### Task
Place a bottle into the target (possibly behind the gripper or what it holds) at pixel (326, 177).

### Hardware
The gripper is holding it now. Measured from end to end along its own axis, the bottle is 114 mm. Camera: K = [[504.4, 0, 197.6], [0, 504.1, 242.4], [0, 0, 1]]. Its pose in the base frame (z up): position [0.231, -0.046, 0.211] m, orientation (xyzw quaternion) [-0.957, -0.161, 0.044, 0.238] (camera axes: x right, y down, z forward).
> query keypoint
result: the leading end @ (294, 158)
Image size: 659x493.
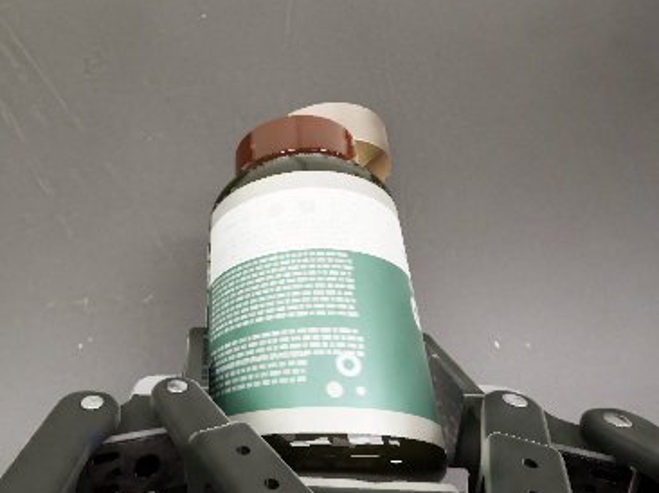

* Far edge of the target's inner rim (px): (328, 208)
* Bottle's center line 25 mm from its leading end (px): (298, 212)
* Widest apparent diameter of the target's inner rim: 125 px
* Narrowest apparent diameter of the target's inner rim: 68 px
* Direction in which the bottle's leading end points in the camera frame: [0.04, -0.85, 0.52]
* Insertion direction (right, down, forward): [0.01, -0.88, 0.47]
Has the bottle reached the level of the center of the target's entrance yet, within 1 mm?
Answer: No
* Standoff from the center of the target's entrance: 8 mm
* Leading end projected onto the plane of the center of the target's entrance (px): (292, 141)
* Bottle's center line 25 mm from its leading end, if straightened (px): (300, 214)
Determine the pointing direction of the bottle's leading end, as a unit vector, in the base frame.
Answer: [-0.29, 0.95, -0.06]
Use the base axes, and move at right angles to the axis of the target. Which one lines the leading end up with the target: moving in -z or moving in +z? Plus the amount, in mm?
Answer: 24 mm -z
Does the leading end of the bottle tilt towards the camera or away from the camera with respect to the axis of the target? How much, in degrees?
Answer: 4 degrees away
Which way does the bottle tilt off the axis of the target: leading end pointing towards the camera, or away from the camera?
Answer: Away
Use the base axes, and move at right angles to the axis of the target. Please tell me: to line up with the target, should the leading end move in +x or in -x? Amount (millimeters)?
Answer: 17 mm +x
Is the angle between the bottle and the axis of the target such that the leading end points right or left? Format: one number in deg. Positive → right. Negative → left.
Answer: 1
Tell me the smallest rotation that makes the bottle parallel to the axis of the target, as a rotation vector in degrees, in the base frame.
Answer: [3, 1, 2]
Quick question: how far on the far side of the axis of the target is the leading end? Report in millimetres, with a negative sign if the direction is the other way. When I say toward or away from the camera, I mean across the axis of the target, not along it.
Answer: -27
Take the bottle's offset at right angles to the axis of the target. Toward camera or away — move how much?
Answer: 27 mm away from the camera.
